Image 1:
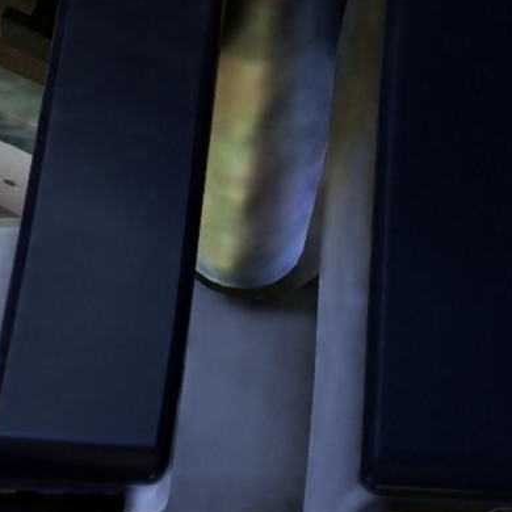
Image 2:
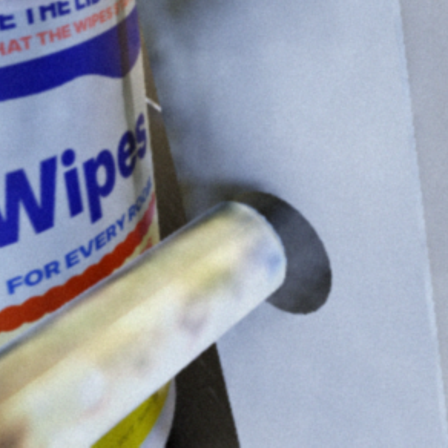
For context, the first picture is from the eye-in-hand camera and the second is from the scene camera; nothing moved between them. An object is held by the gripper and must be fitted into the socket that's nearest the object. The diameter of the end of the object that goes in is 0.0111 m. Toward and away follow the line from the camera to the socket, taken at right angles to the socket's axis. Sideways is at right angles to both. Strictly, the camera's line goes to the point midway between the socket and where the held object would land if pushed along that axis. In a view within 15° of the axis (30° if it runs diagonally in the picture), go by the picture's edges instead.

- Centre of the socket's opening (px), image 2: [275, 253]
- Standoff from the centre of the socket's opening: 3.2 mm
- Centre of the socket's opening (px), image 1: [255, 222]
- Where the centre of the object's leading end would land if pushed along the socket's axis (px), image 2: [273, 226]
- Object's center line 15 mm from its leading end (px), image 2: [137, 328]
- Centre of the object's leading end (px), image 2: [254, 240]
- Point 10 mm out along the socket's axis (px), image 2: [213, 304]

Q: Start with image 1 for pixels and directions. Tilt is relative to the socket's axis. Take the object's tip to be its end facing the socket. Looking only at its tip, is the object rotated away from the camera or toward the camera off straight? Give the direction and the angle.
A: Toward the camera, 2°

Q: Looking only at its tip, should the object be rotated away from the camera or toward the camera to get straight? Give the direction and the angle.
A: Away from the camera, 2°
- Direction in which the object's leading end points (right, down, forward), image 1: [-0.16, 0.59, 0.79]
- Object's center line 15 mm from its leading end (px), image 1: [256, 142]

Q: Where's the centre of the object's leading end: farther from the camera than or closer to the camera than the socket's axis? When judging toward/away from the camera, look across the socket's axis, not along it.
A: Closer

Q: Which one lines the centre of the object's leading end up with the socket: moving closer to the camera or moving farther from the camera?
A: Farther
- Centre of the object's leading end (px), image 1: [241, 240]
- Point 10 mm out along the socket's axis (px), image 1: [252, 166]
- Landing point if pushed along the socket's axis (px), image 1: [243, 256]

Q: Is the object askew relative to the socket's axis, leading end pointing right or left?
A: Left

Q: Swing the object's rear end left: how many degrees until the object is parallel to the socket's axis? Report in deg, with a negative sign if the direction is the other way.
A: 7

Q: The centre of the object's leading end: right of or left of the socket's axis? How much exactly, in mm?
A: 1.4 mm left

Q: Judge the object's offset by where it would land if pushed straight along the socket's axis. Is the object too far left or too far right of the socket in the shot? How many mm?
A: Left, 1.4 mm
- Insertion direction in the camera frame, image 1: [-0.04, 0.56, 0.83]
